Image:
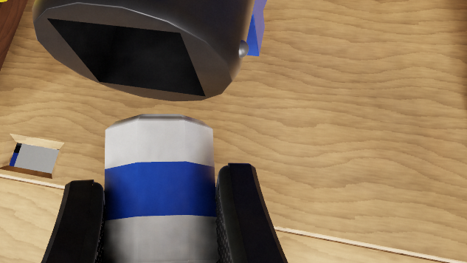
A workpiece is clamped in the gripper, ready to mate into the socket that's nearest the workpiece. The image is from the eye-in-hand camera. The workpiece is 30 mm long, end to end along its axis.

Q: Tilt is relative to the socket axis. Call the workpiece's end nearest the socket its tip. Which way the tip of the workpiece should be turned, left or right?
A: It should be turned to the right.
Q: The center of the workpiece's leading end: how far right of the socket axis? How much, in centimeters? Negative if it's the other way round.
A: 0.90
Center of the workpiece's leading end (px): (158, 125)
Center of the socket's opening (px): (133, 61)
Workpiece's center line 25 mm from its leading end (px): (160, 246)
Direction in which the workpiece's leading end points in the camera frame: [-0.04, -0.95, 0.30]
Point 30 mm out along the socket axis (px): (94, 193)
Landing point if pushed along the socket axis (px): (172, 73)
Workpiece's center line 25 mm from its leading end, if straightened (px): (128, 243)
